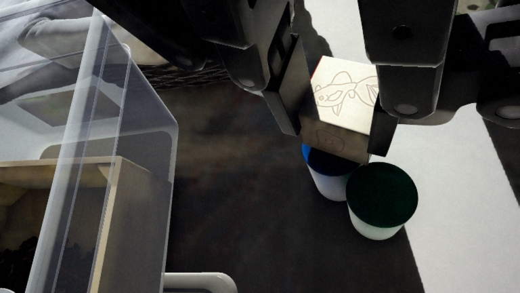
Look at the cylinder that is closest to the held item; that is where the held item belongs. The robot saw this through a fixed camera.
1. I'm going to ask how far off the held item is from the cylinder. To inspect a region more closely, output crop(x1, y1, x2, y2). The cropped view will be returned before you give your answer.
crop(270, 40, 420, 190)
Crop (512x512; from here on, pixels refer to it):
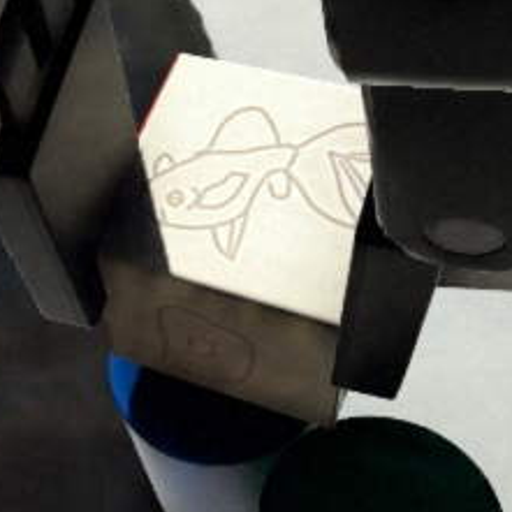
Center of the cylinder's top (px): (215, 360)
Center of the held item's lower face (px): (258, 299)
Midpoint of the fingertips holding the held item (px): (235, 276)
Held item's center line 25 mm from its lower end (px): (256, 200)
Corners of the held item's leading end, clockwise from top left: (194, 185), (407, 240), (331, 432), (113, 357)
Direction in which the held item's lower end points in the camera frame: [0.26, 0.41, 0.88]
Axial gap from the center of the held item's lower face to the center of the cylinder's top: 2.4 mm
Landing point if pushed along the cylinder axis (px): (258, 306)
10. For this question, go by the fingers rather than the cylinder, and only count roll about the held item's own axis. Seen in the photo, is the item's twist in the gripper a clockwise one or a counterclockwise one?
It's a clockwise twist.
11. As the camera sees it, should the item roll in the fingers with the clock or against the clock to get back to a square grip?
against the clock
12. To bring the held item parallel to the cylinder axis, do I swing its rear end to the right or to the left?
Left
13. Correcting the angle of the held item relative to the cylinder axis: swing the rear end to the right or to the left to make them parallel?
Left
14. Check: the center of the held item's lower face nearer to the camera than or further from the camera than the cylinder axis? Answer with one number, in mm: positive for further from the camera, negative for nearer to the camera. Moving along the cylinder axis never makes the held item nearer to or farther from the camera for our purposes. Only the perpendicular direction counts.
7.3
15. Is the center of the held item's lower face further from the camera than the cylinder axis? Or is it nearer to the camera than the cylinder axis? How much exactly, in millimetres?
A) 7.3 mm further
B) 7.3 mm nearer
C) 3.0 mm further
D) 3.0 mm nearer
A
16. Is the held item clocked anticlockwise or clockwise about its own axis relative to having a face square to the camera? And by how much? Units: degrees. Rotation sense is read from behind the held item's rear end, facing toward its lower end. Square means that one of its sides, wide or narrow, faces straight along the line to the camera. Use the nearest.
Clockwise, 21°
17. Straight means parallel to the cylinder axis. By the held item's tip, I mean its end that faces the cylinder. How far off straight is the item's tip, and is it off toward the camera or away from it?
3°, toward the camera
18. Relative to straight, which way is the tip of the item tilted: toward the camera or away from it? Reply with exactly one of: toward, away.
toward
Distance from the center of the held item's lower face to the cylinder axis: 9.9 mm
